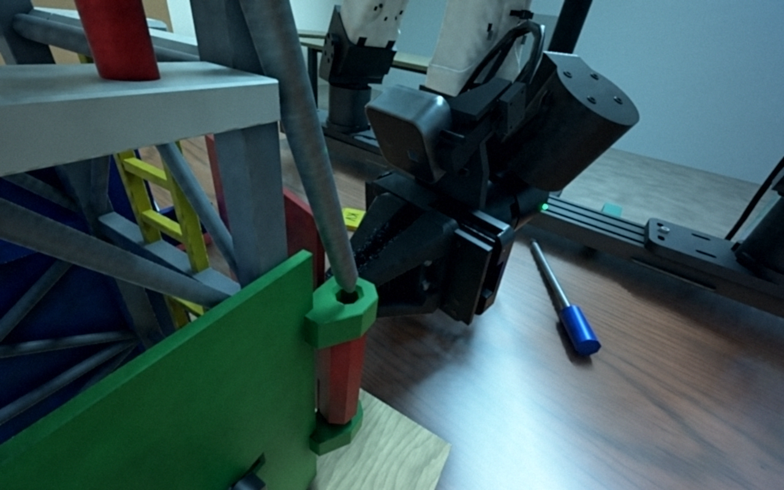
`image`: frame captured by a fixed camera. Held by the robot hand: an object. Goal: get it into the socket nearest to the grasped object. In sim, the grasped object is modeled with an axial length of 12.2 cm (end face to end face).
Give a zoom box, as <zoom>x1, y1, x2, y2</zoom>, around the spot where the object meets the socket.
<zoom>260, 190, 430, 360</zoom>
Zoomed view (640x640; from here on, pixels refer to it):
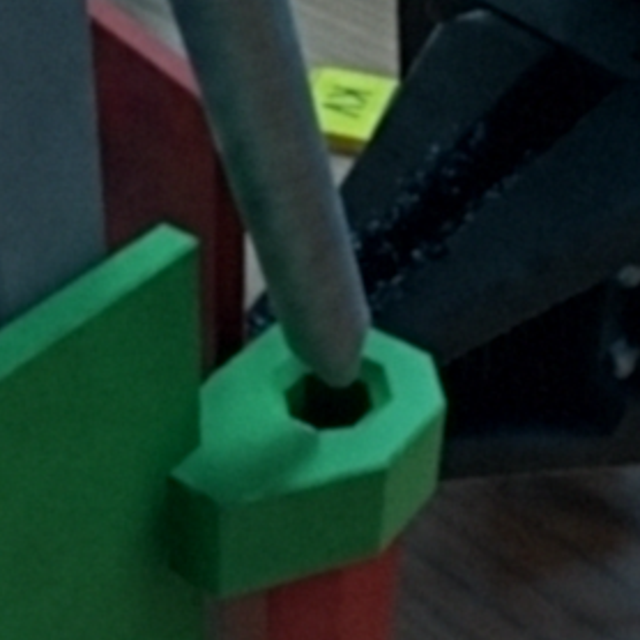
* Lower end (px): (340, 376)
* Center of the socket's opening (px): (329, 387)
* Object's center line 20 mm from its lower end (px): (286, 192)
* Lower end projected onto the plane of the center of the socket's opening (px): (338, 415)
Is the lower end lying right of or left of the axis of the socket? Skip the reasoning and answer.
Right
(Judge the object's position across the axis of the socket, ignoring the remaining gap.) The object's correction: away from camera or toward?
Away from the camera.
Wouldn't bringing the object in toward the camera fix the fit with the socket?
No
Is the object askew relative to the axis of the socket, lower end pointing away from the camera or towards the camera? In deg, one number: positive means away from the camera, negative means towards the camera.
15
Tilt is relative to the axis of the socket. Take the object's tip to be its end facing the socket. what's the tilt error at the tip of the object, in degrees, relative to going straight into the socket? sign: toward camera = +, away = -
-15°
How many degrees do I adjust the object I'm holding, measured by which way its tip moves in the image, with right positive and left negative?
-12°
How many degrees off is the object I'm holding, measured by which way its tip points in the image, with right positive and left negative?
12°
